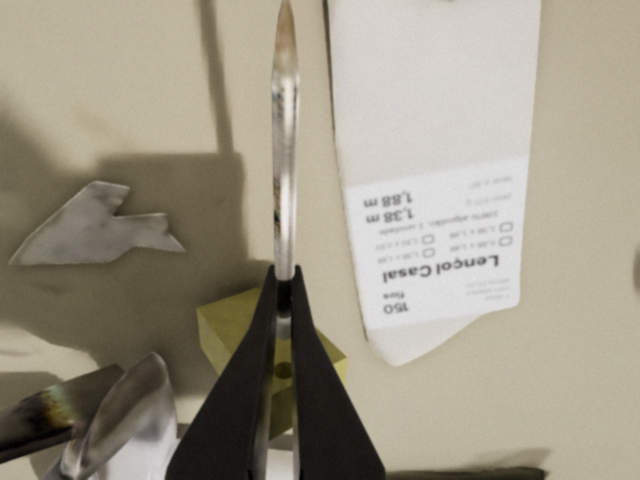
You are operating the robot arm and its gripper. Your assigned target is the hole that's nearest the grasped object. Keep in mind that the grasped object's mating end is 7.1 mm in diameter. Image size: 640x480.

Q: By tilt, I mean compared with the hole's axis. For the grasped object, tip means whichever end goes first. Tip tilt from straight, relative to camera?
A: 13° away from the camera.
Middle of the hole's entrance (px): [284, 370]
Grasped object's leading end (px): [284, 333]
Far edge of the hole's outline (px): [284, 361]
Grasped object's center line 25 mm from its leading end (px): [284, 293]
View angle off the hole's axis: 44°
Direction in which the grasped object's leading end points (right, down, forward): [-0.06, 0.74, 0.67]
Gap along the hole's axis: 22 mm
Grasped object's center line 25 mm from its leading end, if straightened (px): [285, 283]
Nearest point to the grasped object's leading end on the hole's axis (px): [285, 332]
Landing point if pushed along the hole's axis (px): [283, 371]
